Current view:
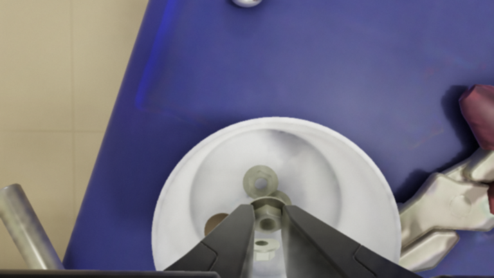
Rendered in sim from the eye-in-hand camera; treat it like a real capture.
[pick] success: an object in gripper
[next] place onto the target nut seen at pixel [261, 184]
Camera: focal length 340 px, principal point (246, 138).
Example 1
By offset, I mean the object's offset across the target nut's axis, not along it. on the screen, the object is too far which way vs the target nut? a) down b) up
a

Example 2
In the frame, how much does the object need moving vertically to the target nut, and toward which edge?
5.2 mm, toward the top edge

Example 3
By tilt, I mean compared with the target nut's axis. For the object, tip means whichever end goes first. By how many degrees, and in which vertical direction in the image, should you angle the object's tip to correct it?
31° down
